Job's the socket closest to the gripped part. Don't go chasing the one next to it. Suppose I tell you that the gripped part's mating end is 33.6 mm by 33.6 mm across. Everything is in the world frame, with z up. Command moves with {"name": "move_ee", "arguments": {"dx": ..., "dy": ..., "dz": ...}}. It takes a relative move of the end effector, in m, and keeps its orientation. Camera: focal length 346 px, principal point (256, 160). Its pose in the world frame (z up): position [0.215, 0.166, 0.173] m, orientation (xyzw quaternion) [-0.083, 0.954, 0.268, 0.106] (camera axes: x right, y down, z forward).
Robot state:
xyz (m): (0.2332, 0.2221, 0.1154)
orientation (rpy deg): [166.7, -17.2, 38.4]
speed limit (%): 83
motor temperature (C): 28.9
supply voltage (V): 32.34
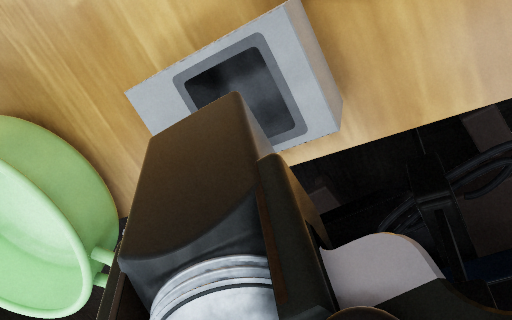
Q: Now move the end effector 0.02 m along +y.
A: {"name": "move_ee", "arguments": {"dx": 0.0000, "dy": 0.0200, "dz": 0.0000}}
